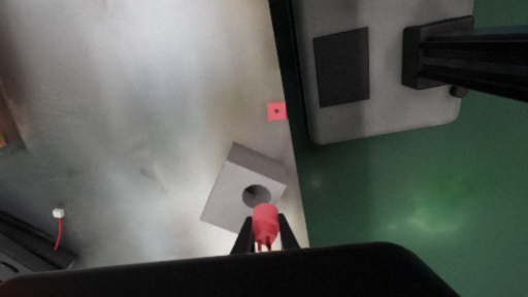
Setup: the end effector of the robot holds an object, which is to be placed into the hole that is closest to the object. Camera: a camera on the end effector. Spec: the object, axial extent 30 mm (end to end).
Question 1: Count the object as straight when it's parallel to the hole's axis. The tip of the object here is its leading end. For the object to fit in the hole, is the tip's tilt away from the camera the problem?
No

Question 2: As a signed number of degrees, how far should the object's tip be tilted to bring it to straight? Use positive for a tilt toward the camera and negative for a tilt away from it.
-3.8°

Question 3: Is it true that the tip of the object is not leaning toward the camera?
No

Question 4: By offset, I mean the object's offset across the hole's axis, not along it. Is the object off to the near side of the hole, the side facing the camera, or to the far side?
near

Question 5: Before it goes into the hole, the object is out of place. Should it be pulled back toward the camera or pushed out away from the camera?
Pushed out

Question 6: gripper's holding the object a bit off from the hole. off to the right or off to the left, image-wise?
to the right

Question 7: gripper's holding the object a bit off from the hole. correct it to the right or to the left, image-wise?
to the left

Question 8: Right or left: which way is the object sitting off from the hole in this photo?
right
